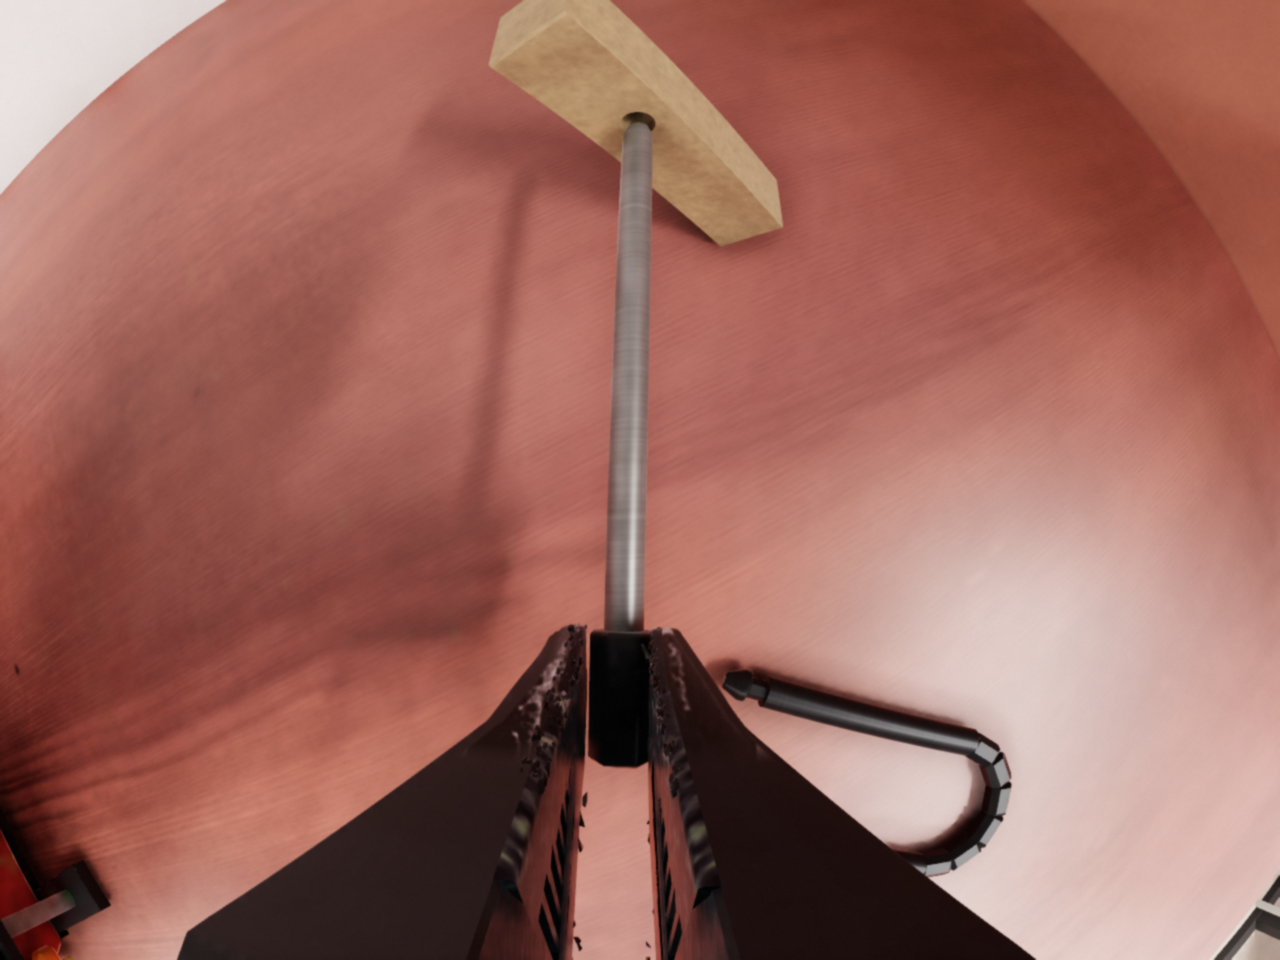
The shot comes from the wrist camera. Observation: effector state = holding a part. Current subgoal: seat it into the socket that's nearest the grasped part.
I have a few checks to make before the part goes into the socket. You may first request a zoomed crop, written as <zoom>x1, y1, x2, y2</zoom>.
<zoom>550, 40, 720, 210</zoom>
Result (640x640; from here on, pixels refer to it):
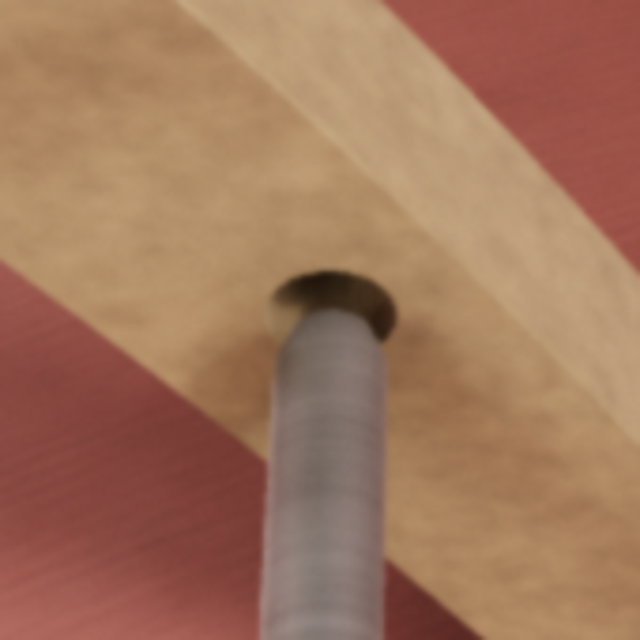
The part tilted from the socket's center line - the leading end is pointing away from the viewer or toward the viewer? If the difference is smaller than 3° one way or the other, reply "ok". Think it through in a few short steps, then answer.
If it were straight, the part would be seen about 46° from end-on
It's seen about 45° from end-on
Its back end leans 46 - 45 = 1° toward the viewer, so its leading end points away from the viewer
=> ok
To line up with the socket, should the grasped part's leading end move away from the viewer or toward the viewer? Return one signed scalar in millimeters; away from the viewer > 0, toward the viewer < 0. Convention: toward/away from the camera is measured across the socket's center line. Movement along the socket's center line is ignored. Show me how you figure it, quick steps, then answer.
Leading end at [331, 334], socket at [330, 315]
Gap along the axis ≈ 3.4 mm
Pushed straight in, it lands at [331, 298]
Its miss has a component of 17.2 px toward the viewer
Scale that way ≈ 10.42 px/mm
Offset = 17.2 / 10.42 = 1.7 mm
=> 1.7
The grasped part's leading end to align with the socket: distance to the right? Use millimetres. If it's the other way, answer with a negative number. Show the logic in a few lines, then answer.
Leading end at [331, 334], socket at [330, 315]
Gap along the axis ≈ 3.4 mm
Pushed straight in, it lands at [331, 298]
Its miss has a component of 1.3 px to the right
Scale that way ≈ 15.84 px/mm
Offset = 1.3 / 15.84 = 0.1 mm
=> -0.1
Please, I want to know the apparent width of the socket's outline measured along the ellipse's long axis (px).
134 px
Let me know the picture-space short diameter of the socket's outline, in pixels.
87 px
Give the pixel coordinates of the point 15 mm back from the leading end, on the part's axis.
[325, 508]
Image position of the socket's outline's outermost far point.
[330, 358]
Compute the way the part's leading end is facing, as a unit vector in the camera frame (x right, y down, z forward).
[0.02, -0.98, 0.18]
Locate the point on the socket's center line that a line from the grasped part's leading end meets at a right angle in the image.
[330, 351]
